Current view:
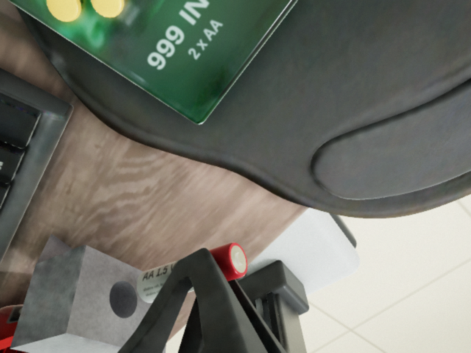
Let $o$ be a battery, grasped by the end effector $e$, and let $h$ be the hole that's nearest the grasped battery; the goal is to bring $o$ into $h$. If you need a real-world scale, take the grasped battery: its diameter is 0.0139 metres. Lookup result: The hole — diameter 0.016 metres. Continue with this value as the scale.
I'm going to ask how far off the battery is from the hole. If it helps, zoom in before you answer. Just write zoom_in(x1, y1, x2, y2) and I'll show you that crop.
zoom_in(70, 153, 270, 353)
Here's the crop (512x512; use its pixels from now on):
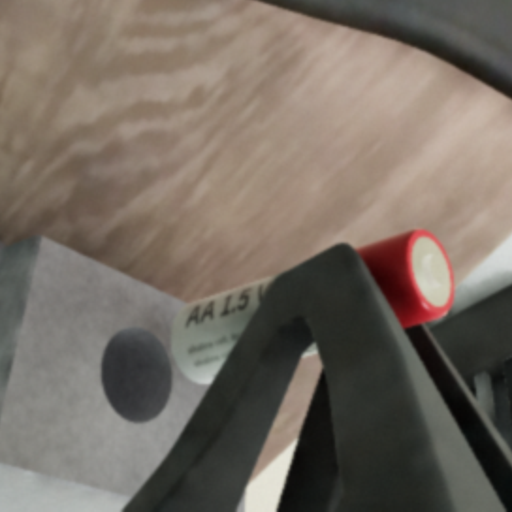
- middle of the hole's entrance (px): (137, 374)
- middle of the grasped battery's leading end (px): (197, 343)
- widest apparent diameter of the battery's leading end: 82 px
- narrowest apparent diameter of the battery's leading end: 57 px
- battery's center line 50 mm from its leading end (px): (438, 269)
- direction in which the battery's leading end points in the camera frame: [-0.83, 0.35, 0.43]
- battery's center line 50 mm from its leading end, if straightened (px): (440, 268)
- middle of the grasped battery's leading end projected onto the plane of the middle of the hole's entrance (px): (162, 354)
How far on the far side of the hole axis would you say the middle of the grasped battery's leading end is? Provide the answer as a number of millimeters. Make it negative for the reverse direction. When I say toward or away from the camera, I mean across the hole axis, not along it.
7
